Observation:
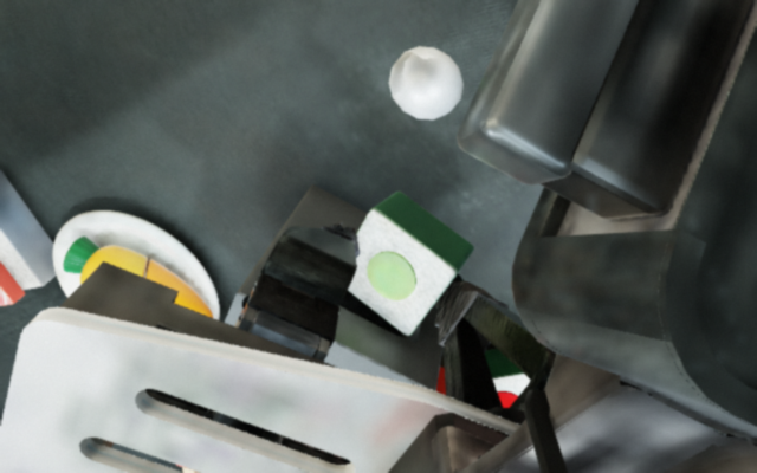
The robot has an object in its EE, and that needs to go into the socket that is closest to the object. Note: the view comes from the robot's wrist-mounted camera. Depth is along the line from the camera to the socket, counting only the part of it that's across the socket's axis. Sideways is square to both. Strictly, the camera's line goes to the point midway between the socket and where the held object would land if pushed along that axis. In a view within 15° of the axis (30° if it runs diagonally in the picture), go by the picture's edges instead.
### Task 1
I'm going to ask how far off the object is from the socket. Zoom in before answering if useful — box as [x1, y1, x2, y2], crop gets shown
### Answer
[260, 190, 440, 370]
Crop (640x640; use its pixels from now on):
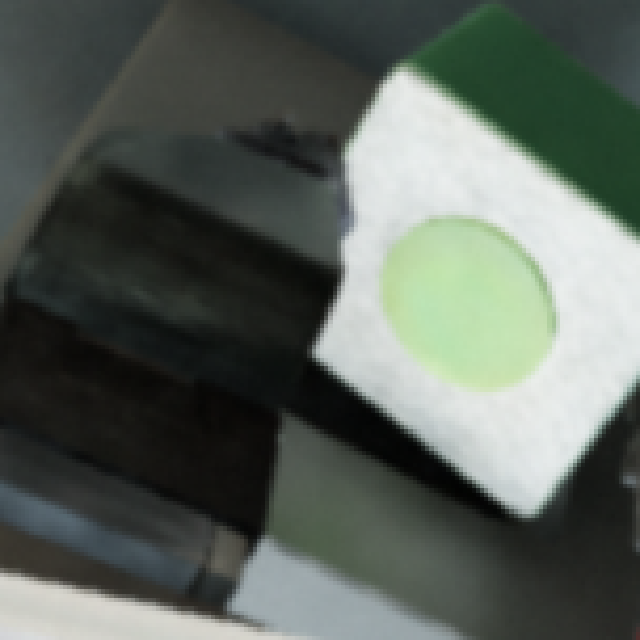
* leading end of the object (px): (431, 372)

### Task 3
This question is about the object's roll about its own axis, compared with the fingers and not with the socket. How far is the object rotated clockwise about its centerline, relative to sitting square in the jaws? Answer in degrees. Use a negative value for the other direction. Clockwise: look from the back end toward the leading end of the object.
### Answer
23
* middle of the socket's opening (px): (416, 391)
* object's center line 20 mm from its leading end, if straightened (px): (511, 250)
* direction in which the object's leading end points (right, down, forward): [-0.43, 0.72, 0.55]

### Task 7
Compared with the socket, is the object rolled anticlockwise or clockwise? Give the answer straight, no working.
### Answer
clockwise

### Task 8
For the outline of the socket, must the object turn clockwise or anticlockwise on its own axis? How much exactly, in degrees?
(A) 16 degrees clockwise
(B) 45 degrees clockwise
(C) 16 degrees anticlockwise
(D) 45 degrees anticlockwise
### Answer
C
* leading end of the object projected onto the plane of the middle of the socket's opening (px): (417, 393)
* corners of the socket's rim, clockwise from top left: (288, 244), (590, 401), (556, 553), (223, 381)
